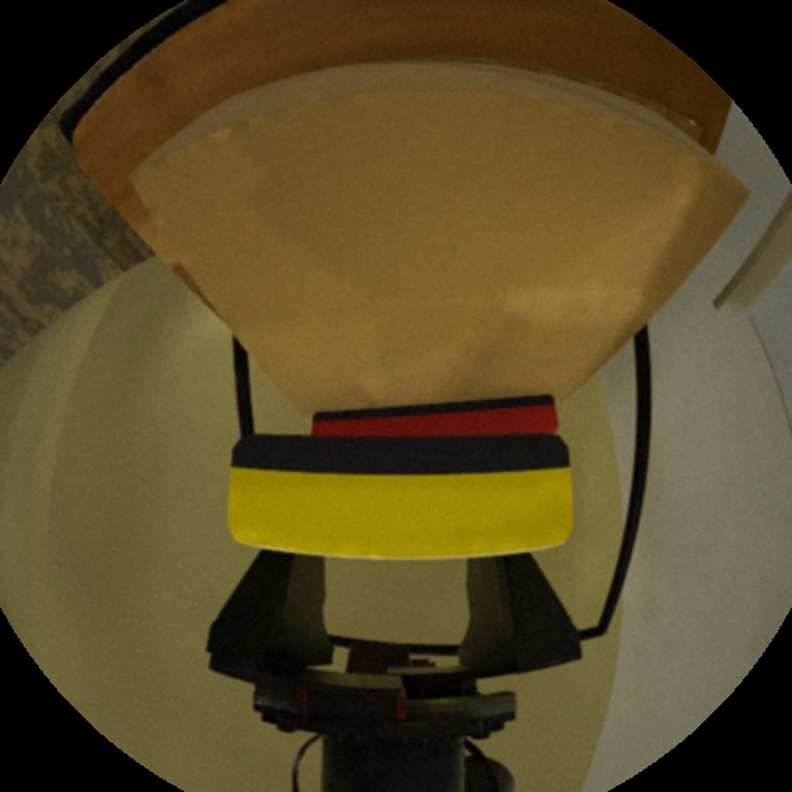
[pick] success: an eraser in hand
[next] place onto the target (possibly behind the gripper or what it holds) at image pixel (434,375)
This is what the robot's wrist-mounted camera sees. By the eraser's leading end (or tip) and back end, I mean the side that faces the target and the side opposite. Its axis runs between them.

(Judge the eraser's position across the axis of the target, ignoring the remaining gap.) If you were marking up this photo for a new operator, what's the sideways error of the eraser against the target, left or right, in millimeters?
Left, 15 mm

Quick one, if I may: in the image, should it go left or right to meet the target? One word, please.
right

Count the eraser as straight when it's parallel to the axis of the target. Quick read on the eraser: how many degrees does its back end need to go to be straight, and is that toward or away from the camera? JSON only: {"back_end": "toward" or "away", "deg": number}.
{"back_end": "toward", "deg": 4.3}

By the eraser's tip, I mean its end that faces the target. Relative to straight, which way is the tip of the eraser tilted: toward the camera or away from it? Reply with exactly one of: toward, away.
toward

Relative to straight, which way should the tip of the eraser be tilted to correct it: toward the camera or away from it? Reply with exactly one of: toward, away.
away

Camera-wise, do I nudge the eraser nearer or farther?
farther

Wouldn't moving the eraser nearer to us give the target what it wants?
No
